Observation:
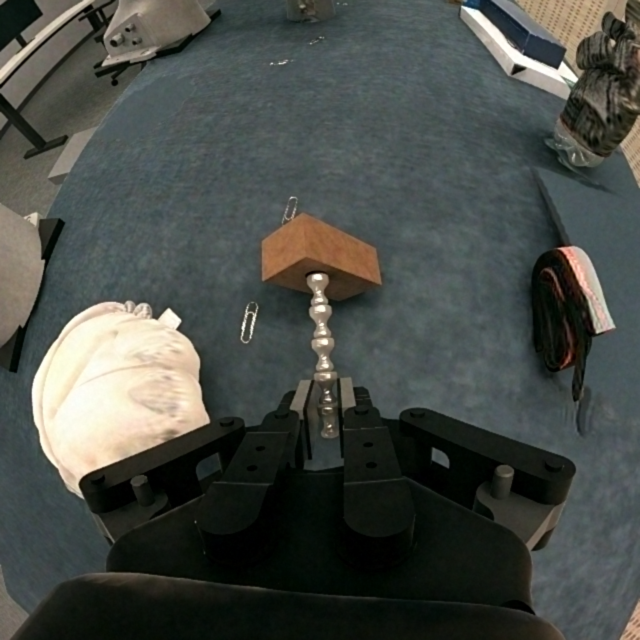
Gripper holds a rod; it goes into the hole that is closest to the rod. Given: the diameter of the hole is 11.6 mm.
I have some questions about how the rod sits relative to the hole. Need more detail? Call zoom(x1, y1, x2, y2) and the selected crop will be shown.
zoom(270, 240, 390, 360)
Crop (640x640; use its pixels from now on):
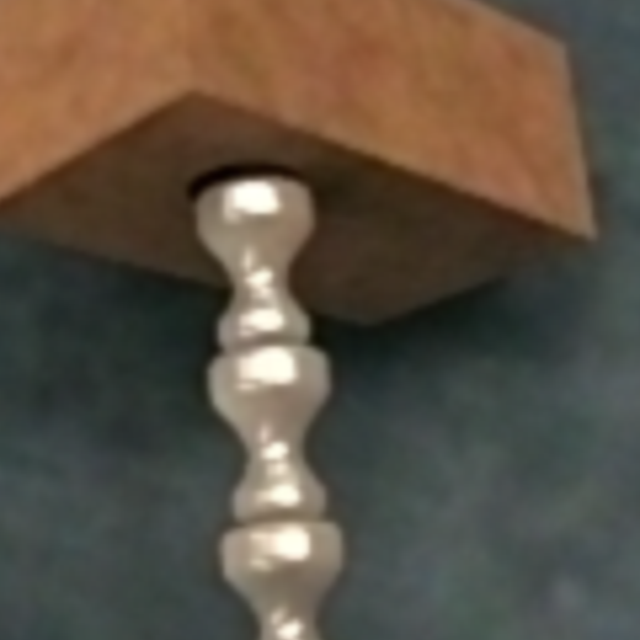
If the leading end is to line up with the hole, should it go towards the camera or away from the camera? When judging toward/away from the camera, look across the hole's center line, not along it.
away
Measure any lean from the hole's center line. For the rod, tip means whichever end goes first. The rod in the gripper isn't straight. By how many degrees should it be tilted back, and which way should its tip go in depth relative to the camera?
5°, tip away from the camera
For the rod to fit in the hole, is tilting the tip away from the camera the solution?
Yes
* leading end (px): (252, 192)
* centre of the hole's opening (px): (245, 187)
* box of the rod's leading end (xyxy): [195, 173, 310, 210]
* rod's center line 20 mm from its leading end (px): (269, 398)
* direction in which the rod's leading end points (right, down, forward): [-0.08, -0.98, 0.18]
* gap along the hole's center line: 2.3 mm
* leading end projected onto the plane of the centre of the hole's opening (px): (250, 170)
